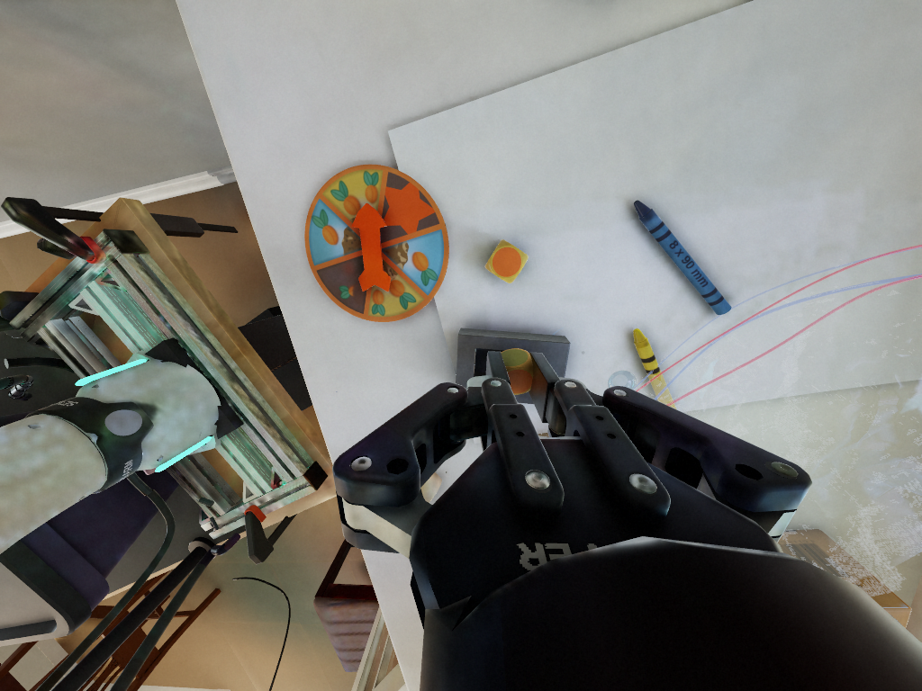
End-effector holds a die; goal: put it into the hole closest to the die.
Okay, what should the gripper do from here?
Swing the die's back end 5° left and 14° closer to the camera, pivoting on its leading end. Roll it 13° clockwise, as seen from its back end. Move the die 13.4 mm left and 6.7 mm farther from the camera. Then slide it straight in.
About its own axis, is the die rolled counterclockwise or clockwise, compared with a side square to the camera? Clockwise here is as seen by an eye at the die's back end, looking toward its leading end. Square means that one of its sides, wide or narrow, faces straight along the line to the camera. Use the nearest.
Clockwise
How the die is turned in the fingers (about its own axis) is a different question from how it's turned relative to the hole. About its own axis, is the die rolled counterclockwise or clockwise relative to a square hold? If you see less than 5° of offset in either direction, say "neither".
Counterclockwise
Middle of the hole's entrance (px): [490, 364]
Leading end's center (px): [512, 361]
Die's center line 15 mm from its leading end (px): [516, 377]
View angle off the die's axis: 35°
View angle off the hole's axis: 21°
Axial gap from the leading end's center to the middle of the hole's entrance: 13.5 mm
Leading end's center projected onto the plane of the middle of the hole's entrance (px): [511, 354]
